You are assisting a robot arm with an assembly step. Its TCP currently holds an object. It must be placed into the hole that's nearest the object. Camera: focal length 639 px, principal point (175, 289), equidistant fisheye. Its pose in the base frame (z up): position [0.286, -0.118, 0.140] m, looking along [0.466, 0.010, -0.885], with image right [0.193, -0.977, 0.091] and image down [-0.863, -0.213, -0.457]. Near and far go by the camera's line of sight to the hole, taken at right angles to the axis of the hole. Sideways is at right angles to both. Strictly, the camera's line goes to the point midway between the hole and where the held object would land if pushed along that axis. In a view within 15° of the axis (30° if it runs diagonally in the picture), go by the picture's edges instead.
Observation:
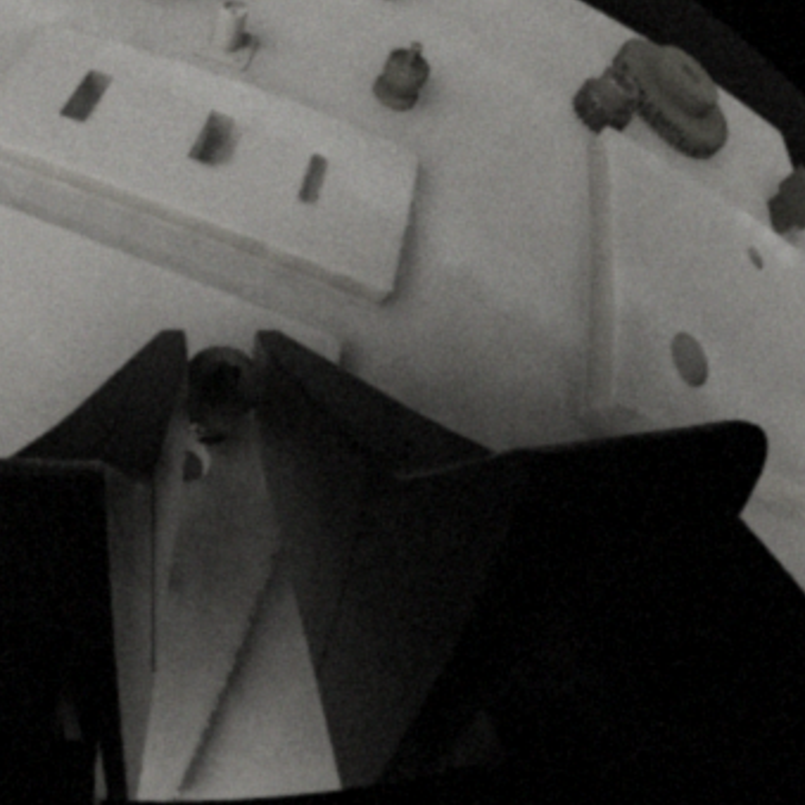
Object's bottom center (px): (208, 426)
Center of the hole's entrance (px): (187, 460)
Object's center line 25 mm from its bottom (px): (220, 387)
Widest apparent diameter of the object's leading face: 41 px
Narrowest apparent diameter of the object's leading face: 39 px
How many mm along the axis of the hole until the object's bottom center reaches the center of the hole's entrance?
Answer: Hard to tell from nearly end-on: probably 0 to 6 mm. A look from the side would settle it.
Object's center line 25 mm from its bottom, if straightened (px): (229, 387)
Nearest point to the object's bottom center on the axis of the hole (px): (187, 459)
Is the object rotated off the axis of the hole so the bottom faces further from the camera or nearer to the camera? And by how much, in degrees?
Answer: Further, 1.7°
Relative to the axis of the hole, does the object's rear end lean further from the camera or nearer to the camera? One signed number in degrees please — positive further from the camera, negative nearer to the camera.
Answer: -1.7
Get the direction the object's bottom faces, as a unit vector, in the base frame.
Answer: [0.01, -0.06, -1.00]
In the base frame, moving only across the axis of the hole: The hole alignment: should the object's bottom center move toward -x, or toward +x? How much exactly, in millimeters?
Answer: -x, 8 mm
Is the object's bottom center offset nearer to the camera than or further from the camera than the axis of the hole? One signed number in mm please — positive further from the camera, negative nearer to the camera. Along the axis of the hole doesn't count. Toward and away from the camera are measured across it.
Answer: 8
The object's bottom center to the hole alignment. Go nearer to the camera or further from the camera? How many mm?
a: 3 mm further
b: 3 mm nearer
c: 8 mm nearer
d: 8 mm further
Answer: c
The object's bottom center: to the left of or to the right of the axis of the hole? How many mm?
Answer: Right, 1 mm
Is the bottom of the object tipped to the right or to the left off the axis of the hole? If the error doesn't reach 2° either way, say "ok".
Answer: Right
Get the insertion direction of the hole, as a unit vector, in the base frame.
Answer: [0.00, 0.00, -1.00]
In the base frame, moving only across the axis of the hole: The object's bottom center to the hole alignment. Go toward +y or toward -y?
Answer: +y
